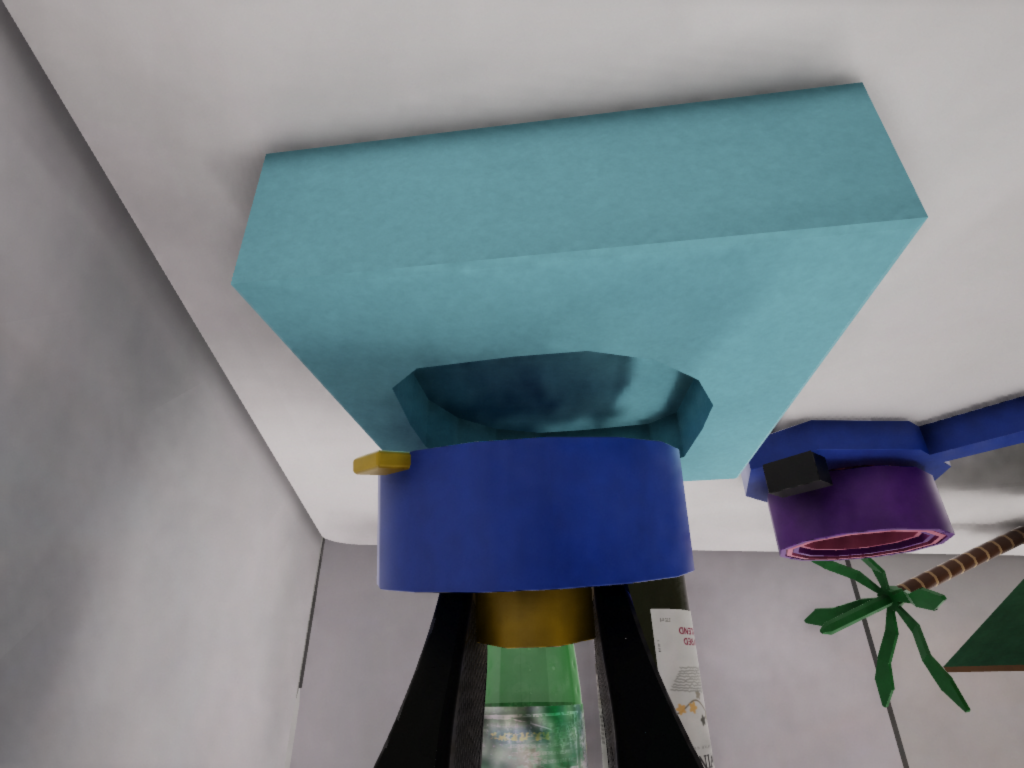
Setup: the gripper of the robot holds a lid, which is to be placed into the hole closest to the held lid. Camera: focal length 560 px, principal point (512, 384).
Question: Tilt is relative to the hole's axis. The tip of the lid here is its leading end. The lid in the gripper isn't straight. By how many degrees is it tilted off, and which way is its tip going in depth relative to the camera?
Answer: 13°, tip toward the camera
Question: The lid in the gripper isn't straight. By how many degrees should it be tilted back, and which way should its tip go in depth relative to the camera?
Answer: 13°, tip away from the camera
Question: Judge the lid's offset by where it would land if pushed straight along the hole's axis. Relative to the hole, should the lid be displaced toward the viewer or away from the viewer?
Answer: Toward the viewer
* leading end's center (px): (527, 462)
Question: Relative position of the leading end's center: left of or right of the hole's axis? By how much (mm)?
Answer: left, 8.3 mm
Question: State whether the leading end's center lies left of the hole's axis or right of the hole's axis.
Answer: left
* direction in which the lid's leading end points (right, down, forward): [-0.05, -0.96, 0.26]
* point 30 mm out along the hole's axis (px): (566, 550)
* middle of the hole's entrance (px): (559, 427)
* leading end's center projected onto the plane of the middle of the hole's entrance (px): (526, 430)
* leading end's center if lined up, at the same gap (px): (561, 459)
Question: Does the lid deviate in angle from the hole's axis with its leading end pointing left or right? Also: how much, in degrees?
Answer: left, 1°
